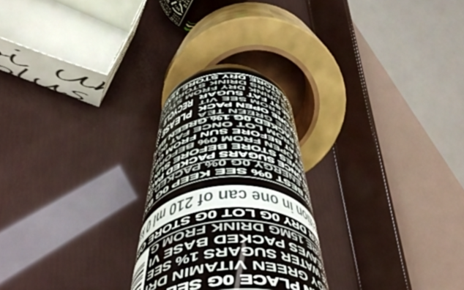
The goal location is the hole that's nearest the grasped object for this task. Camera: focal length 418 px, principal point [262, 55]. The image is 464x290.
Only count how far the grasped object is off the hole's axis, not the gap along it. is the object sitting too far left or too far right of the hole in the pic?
too far left
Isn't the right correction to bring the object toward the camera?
No
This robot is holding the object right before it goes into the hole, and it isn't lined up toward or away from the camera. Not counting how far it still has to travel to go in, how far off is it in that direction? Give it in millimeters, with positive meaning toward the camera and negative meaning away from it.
+7 mm
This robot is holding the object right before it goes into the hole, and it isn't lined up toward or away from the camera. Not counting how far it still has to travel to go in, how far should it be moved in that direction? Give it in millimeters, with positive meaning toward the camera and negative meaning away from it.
-7 mm
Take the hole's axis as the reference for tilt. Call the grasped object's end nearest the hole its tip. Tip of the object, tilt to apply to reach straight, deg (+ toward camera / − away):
-19°
